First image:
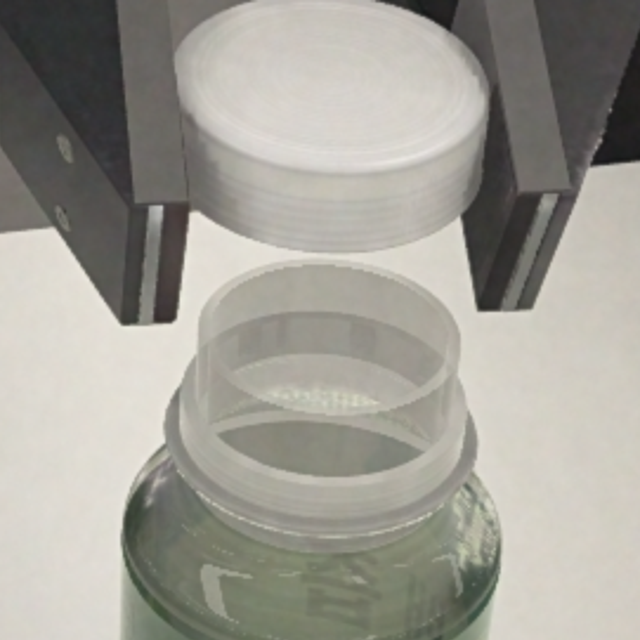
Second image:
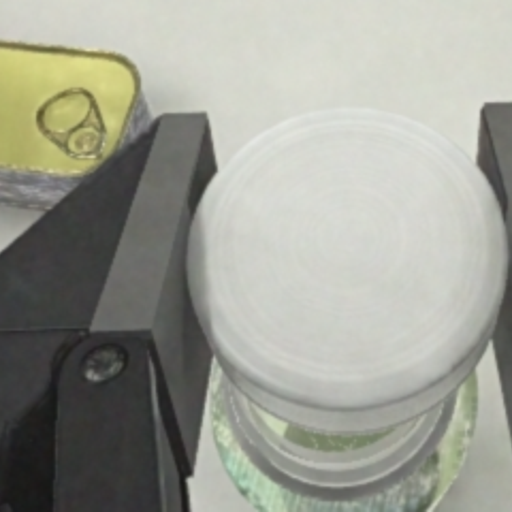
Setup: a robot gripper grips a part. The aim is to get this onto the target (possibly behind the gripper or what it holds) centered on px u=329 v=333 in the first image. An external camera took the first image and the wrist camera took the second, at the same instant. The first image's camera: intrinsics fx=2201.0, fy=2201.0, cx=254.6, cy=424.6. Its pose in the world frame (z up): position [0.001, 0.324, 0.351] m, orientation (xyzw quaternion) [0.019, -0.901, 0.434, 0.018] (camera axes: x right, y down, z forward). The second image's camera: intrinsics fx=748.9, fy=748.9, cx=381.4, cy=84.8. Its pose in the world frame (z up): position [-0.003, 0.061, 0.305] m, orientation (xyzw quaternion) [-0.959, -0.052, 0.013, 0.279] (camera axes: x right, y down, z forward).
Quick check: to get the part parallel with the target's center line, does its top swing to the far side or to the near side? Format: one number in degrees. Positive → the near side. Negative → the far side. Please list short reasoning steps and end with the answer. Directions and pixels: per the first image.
If it were straight, the part would be seen about 59° from end-on
It's seen about 55° from end-on
Its top leans 59 - 55 = 4° to the near side, so its leading end points to the far side
So: -4

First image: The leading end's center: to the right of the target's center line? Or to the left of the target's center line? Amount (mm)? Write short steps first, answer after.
Leading end at (322, 156), target at (329, 333)
Gap along the axis ≈ 28.5 mm
Pushed straight on, it lands at (307, 343)
Its miss has a component of 20.9 px left
Scale that way ≈ 7.62 px/mm
Offset = 20.9 / 7.62 = 2.7 mm
So: left, 2.7 mm

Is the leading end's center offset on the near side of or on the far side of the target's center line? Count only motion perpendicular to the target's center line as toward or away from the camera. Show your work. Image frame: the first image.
The first image: leading end at (322, 156), target at (329, 333)
The second image: leading end at (350, 274), target at (336, 344)
Let g be the gap along the axis, d the offset away from the first image's camera, and s the offset to the right in the first image
s ≈ -2.7 mm
In the first image it looks 21.5 mm out along the axis: 0.81 g + 0.59 d = 21.5
In the second image it looks 8.2 mm out along the axis: 0.24 g - 0.9 d + 0.36 s = 8.2
Solving: g = 28.4 mm, d = -2.6 mm
So: near side

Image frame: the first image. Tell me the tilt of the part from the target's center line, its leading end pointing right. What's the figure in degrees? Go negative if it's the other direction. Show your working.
Leading end at (322, 156)
10 mm back along its center line: (328, 88)
If it were straight, that would be at (328, 85)
The difference has a component of 0.7 px right
At about 8.35 px/mm, that's 0.7 / 8.35 = 0.1 mm
Its top leans asin(0.1 / 10) = 1° that way, so its leading end points left
So: -1
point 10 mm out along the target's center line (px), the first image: (335, 270)
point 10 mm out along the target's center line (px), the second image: (333, 328)
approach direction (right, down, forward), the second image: [0.00, 0.54, 0.84]
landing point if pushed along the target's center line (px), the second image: (356, 330)
